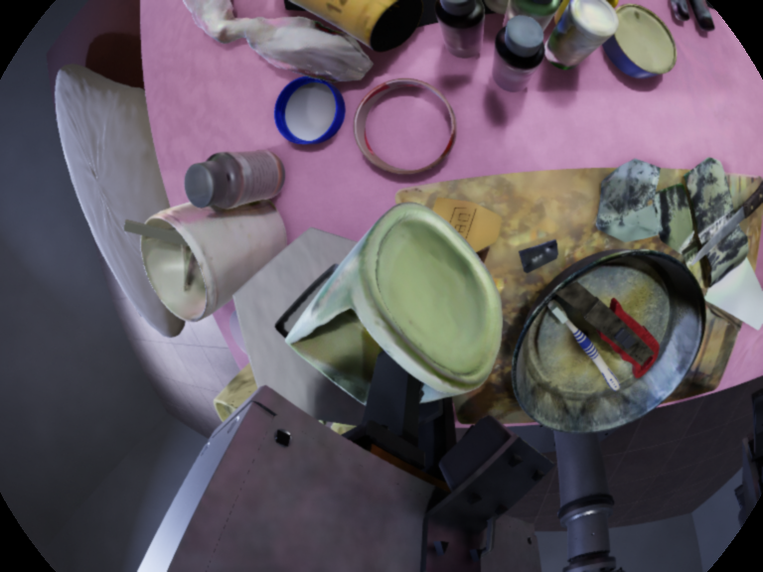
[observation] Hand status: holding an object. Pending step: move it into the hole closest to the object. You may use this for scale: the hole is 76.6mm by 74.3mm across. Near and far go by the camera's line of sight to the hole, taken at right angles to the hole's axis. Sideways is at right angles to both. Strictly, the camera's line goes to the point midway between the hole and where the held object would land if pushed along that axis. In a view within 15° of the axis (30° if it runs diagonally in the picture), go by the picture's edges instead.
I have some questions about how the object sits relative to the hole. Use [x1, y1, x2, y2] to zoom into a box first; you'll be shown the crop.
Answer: [210, 210, 540, 540]
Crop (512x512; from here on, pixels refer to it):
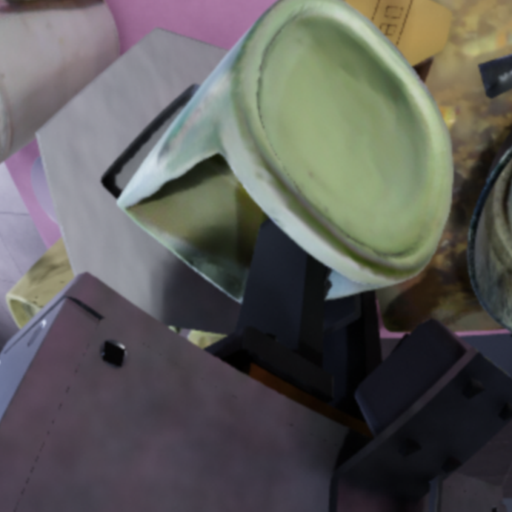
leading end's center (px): (217, 196)
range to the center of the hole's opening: 23.1 cm
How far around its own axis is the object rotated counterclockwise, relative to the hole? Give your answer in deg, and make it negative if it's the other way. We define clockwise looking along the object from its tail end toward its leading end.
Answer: +5
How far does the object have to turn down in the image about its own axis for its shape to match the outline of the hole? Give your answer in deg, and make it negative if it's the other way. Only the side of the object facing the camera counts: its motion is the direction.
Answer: -5
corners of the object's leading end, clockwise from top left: (197, 93), (301, 190), (242, 307), (109, 202)
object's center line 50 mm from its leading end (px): (290, 161)
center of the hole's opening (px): (203, 178)
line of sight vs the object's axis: 34 deg
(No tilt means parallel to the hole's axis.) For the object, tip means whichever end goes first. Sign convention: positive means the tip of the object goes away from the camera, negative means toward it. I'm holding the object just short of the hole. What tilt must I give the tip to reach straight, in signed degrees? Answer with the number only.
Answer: 16
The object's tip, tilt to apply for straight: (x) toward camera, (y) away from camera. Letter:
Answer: y
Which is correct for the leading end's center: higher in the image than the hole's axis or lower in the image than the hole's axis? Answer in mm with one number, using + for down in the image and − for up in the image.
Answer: +11
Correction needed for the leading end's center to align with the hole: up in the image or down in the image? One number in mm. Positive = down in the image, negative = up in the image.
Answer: -11
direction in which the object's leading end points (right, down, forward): [-0.58, 0.37, 0.72]
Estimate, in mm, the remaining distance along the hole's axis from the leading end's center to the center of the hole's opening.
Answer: Can't tell exactly at this size: probably 24 to 48 mm. A closer look would settle it.
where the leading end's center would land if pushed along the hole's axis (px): (200, 205)
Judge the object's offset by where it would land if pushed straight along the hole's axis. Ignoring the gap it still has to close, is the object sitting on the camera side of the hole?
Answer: Yes
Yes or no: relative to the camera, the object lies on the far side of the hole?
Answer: No
